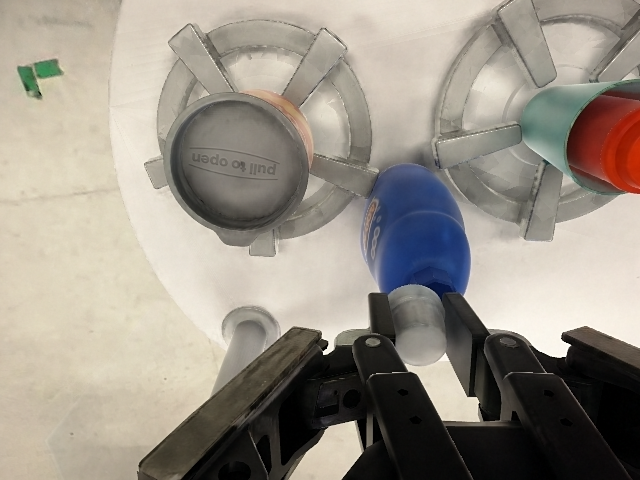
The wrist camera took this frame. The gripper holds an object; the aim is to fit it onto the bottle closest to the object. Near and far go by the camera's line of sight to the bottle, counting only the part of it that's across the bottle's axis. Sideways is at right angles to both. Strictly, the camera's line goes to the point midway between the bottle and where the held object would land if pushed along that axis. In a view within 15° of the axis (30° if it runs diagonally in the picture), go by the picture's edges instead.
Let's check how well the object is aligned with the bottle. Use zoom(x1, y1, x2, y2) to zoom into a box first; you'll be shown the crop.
zoom(330, 230, 490, 390)
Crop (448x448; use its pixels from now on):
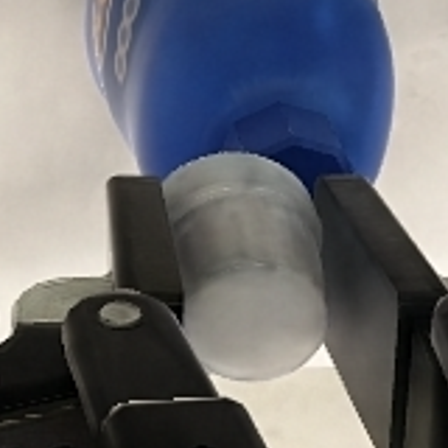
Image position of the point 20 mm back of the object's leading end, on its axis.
[251, 308]
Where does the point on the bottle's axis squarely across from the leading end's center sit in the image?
[301, 212]
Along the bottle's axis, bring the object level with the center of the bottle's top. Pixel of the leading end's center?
[223, 207]
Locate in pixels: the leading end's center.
[228, 225]
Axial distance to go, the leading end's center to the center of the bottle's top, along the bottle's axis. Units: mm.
5 mm
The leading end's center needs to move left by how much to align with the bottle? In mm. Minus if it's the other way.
-10
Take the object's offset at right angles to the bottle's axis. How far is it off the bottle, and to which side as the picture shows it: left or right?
10 mm to the left
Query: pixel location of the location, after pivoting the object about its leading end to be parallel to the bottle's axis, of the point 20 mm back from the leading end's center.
[251, 308]
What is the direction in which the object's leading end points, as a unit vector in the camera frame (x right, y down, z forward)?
[0.05, -0.38, 0.92]
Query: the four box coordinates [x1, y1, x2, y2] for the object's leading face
[142, 151, 315, 296]
